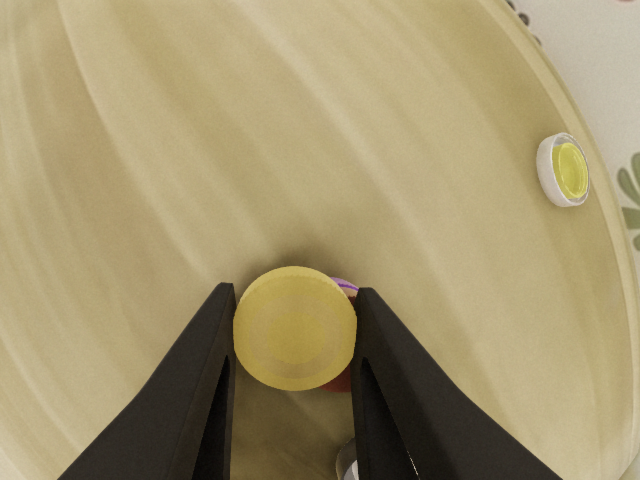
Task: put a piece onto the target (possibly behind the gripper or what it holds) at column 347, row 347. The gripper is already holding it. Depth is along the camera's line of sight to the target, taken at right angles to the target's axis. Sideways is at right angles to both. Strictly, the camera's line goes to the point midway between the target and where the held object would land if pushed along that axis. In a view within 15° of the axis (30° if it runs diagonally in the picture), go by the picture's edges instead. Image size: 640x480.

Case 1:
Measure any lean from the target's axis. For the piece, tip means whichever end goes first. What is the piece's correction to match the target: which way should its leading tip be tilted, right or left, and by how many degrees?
Left, 2 degrees
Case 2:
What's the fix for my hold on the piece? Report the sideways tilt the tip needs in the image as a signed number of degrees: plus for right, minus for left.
-2°
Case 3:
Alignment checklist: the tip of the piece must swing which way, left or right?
left
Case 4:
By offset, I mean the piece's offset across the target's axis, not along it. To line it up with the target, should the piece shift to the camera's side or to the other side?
the other side
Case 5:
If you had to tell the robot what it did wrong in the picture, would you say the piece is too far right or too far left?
I'd say it's too far left.
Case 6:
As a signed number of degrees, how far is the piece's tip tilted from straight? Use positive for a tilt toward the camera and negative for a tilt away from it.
+6°
